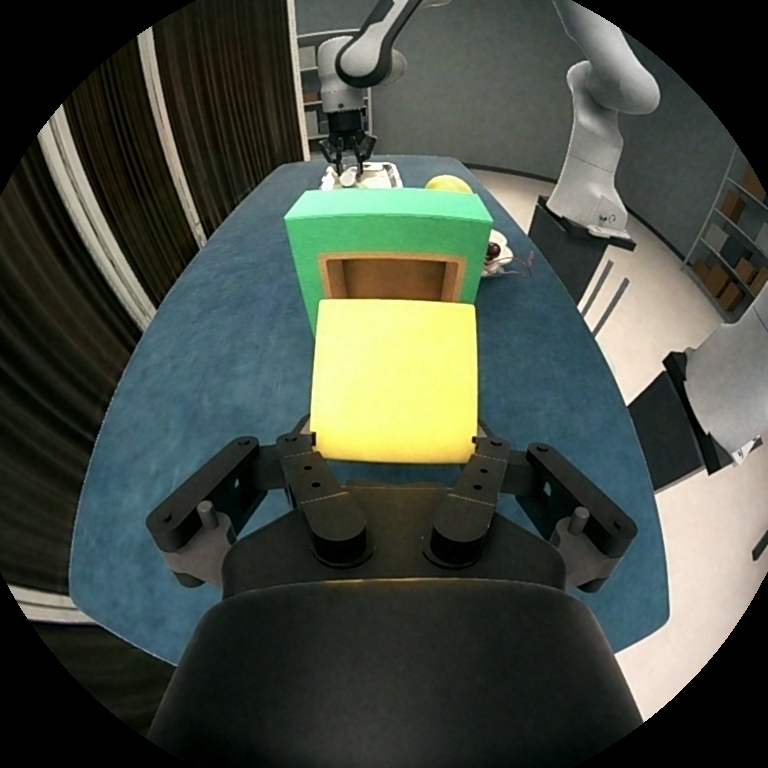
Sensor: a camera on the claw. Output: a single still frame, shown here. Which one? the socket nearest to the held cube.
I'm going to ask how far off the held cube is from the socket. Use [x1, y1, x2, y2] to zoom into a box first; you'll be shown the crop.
[260, 180, 570, 490]
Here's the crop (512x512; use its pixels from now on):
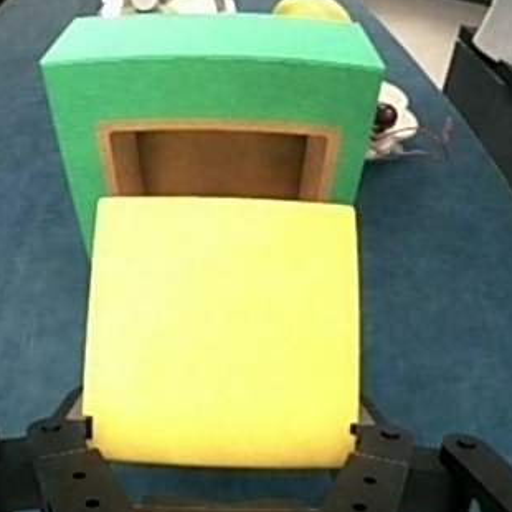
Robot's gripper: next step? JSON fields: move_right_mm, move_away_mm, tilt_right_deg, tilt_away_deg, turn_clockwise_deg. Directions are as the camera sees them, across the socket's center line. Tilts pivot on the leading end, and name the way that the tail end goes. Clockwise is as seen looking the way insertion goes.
{"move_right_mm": -2.7, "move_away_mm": 3.8, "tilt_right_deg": -1, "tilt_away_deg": -25, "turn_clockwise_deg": -1}
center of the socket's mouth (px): [217, 213]
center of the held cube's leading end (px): [223, 242]
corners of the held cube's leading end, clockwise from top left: [97, 194], [355, 204], [306, 276], [135, 271]
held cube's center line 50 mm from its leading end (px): [219, 393]
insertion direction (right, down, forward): [0.06, -0.83, 0.56]
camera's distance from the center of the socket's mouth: 18.0 cm
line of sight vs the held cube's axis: 70°
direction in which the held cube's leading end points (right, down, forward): [0.03, -0.99, 0.16]
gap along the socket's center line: 19 mm
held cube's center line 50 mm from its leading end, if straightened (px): [217, 373]
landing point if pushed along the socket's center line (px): [225, 206]
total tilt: 25°
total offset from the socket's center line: 5 mm
